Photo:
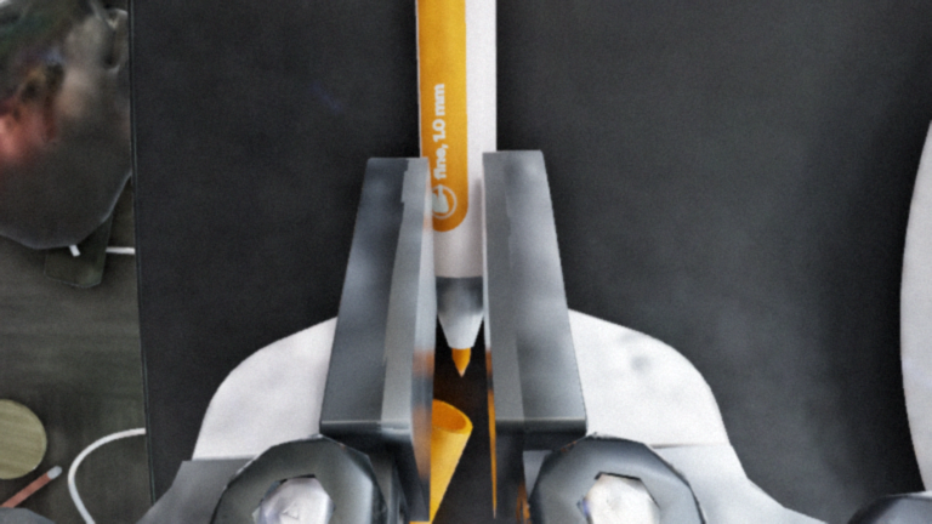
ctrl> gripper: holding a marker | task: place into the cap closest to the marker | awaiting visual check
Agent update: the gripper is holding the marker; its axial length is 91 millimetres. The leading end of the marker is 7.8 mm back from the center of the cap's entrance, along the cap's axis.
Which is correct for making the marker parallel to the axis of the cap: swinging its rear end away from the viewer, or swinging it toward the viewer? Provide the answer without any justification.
Away

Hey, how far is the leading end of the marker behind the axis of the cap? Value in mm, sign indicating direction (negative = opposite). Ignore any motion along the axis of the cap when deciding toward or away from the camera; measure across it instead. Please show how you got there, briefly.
Leading end at x=461, y=377, cap at x=441, y=414
Gap along the axis ≈ 7.8 mm
Pushed straight in, it lands at x=441, y=424
Its miss has a component of 8.8 px toward the viewer
Scale that way ≈ 2.71 px/mm
Offset = 8.8 / 2.71 = 3.2 mm
=> -3.2
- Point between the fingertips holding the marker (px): x=458, y=215
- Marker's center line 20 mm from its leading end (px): x=459, y=242
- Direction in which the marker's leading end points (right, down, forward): [0.02, 0.99, 0.17]
